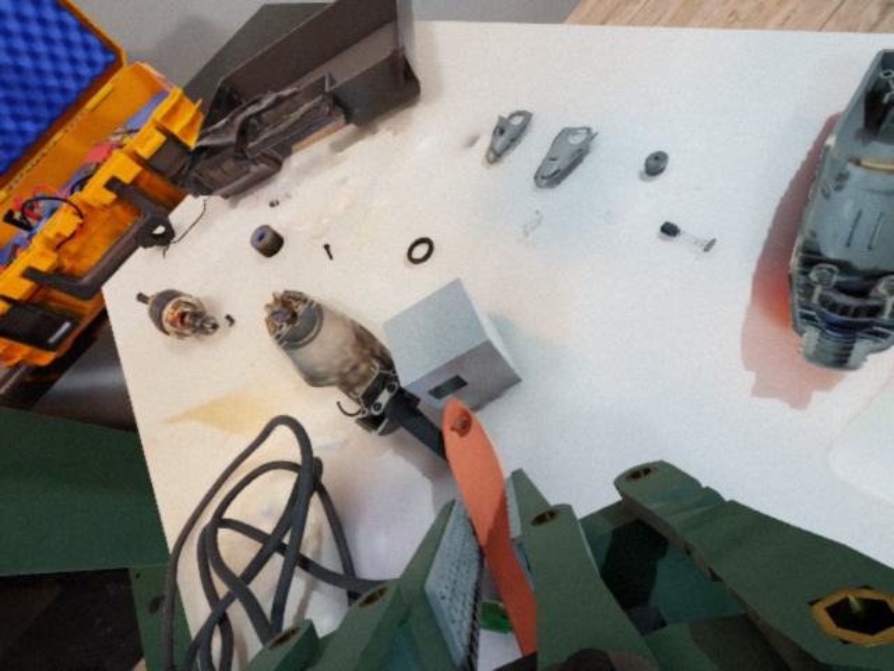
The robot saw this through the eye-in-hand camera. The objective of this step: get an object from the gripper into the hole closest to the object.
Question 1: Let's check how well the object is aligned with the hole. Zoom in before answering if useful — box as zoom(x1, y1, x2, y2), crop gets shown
zoom(380, 310, 580, 510)
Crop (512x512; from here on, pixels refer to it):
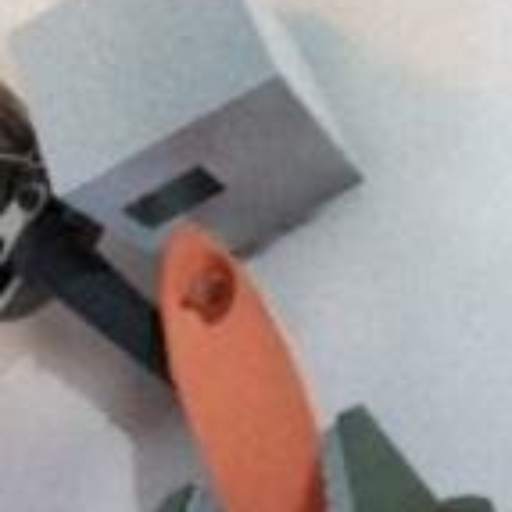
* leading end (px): x=192, y=241
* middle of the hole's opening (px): x=174, y=199
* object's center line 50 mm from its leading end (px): x=274, y=493
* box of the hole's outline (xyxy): [118, 164, 227, 230]
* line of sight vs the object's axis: 53°
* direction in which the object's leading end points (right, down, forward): [-0.23, -0.64, 0.73]
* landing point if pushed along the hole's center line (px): x=179, y=207
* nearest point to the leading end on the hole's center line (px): x=187, y=233
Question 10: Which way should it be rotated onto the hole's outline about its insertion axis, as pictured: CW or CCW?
CCW
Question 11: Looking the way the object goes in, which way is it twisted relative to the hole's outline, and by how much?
Clockwise, 8°
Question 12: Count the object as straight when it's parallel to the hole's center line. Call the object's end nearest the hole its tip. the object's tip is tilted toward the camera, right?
no
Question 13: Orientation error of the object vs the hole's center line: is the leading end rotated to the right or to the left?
right
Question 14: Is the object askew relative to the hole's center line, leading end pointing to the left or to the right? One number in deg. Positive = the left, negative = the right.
-2
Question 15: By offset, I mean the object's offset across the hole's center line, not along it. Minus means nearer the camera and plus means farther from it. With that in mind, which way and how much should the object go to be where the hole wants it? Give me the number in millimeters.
-4 mm
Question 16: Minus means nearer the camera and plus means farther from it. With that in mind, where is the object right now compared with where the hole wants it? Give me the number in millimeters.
+4 mm
